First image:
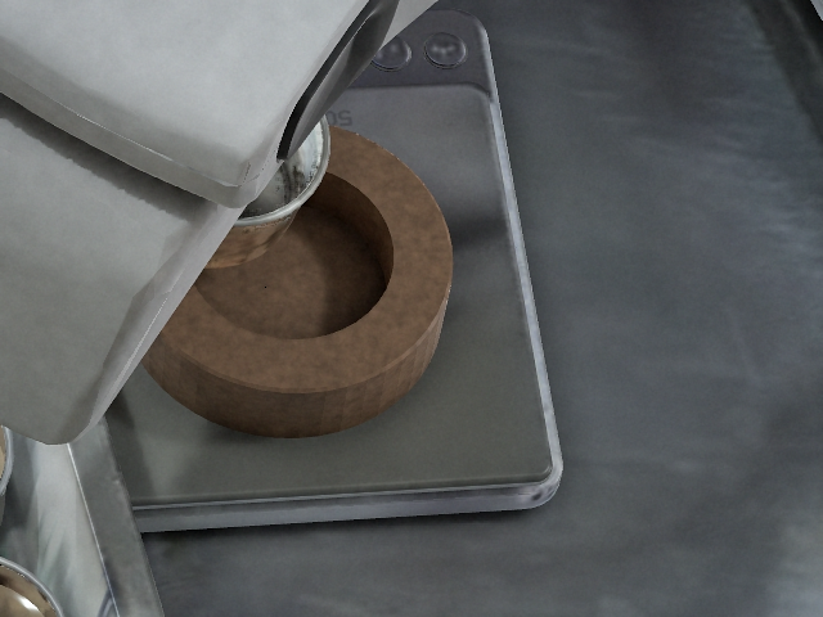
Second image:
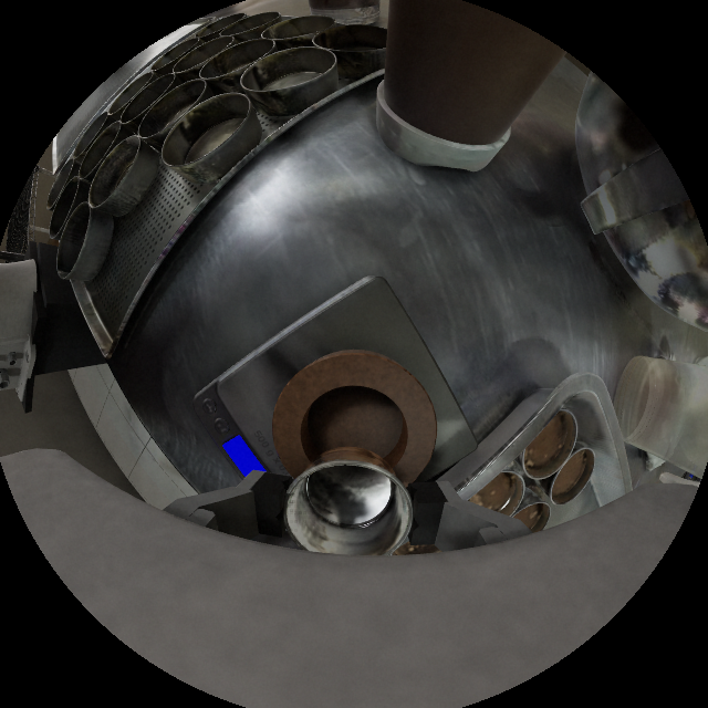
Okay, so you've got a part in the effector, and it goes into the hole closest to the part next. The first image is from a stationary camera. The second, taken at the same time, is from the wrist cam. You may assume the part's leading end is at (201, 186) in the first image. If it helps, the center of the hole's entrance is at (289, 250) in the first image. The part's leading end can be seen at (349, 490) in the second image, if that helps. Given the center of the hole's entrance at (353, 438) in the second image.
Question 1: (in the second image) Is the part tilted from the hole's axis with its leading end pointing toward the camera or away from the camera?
away

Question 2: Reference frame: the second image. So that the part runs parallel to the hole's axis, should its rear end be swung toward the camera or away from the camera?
away

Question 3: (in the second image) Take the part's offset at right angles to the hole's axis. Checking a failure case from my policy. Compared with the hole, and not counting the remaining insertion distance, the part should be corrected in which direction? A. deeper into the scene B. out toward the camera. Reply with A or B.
B
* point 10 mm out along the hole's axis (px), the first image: (293, 222)
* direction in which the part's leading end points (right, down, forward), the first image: [-0.25, 0.45, 0.86]
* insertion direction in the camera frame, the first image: [-0.11, 0.54, 0.84]
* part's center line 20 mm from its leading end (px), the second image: (347, 514)
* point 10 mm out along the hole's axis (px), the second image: (352, 449)
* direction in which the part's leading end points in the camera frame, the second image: [0.01, 0.09, 1.00]
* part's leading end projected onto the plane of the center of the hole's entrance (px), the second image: (350, 482)
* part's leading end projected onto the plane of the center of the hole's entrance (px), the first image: (200, 203)

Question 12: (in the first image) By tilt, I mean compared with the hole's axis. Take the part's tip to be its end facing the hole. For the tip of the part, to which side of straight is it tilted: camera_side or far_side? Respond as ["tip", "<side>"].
["tip", "far_side"]

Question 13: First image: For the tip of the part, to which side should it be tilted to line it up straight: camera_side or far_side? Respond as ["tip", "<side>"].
["tip", "camera_side"]
